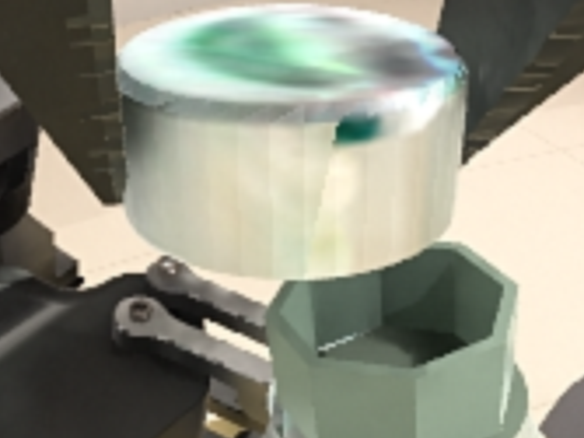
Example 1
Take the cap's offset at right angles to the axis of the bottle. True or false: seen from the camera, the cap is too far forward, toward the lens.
False

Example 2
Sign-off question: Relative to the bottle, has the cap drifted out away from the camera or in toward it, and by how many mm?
Out away from the camera, 1 mm

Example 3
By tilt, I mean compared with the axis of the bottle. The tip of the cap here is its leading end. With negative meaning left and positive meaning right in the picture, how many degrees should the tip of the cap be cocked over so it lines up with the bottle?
5.7°

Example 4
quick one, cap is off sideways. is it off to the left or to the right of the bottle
to the left
